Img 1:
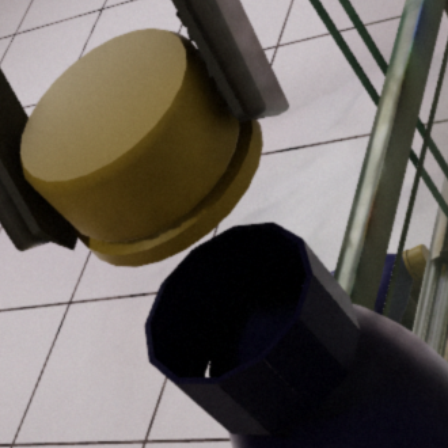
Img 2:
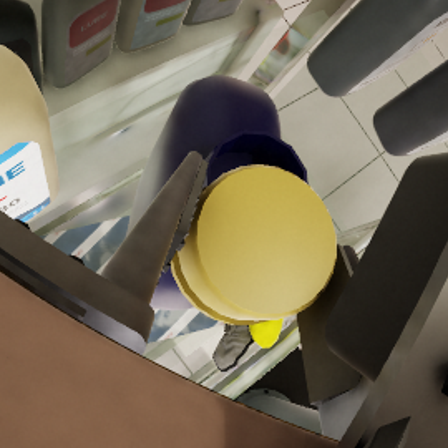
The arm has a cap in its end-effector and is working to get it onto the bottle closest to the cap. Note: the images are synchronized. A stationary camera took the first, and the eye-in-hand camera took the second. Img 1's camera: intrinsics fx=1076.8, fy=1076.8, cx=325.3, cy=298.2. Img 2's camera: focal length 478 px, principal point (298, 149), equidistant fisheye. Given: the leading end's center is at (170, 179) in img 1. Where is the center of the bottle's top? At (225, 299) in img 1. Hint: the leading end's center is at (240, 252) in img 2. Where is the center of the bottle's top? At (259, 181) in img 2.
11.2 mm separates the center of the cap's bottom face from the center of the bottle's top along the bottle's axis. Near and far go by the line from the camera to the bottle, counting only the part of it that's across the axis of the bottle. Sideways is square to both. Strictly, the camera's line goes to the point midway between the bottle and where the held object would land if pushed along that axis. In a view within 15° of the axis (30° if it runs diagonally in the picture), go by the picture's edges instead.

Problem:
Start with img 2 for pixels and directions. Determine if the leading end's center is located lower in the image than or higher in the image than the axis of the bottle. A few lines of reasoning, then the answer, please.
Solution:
Leading end at (240, 252), bottle at (259, 181)
Gap along the axis ≈ 11.2 mm
Pushed straight on, it lands at (229, 256)
Its miss has a component of 78.5 px down in the image
Scale that way ≈ 2.82 px/mm
Offset = 78.5 / 2.82 = 27.8 mm
Final answer: lower
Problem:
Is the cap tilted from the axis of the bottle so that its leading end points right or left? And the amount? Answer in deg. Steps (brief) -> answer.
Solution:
Leading end at (240, 252)
20 mm back along its center line: (263, 241)
If it were straight, that would be at (263, 242)
The difference has a component of 0.0 px left
At about 3.4 px/mm, that's 0.0 / 3.4 = 0.0 mm
Its tail end leans asin(0.0 / 20) = 0° that way
Final answer: 0°
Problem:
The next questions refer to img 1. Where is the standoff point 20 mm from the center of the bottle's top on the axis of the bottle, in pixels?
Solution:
(170, 242)
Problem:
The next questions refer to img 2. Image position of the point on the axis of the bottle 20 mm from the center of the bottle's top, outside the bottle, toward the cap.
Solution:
(281, 164)
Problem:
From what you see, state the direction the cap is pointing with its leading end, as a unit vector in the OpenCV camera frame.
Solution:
[-0.43, 0.34, 0.84]
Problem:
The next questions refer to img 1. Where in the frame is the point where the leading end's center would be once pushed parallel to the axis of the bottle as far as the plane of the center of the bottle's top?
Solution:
(199, 211)
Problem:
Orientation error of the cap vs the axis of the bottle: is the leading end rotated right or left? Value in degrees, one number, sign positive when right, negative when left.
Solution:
0
